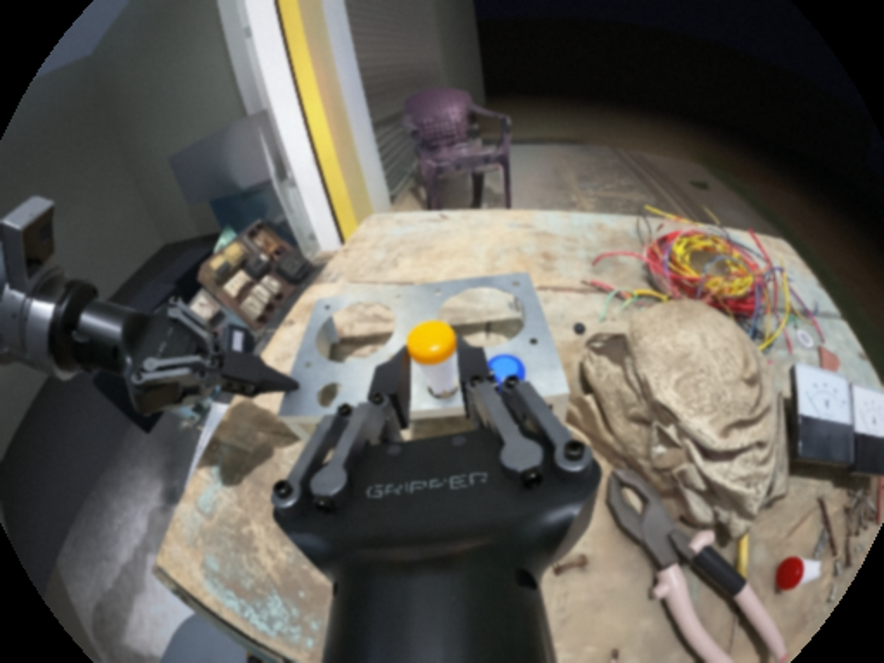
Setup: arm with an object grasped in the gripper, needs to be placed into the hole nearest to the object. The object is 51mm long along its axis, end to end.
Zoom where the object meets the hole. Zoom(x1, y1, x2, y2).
zoom(350, 280, 530, 460)
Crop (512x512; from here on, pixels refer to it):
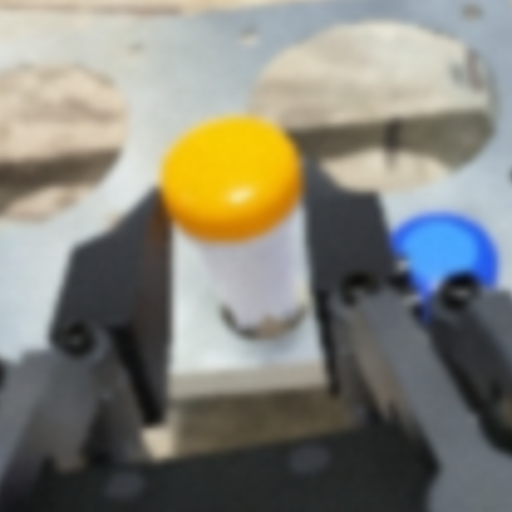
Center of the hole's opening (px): (265, 301)
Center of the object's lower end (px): (264, 307)
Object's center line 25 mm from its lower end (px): (246, 239)
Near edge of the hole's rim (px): (273, 339)
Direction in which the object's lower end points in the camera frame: [0.15, 0.70, 0.70]
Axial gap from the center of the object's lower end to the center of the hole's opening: 2.9 mm
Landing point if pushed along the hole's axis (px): (265, 314)
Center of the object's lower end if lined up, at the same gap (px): (263, 294)
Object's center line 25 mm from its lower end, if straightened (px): (248, 238)
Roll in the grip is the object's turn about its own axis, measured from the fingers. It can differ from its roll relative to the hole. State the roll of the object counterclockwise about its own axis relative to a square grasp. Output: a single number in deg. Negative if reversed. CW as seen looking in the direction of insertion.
+7.8
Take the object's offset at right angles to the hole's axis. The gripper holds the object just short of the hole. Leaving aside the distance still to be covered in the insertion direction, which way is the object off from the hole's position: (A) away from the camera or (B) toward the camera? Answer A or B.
B
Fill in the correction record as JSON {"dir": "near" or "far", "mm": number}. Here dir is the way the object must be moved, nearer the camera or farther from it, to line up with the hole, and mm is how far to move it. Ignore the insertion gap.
{"dir": "far", "mm": 3.5}
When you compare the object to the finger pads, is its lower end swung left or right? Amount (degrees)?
0.5° left
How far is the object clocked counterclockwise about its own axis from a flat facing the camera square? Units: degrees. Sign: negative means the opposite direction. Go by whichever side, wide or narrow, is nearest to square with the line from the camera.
+1.4
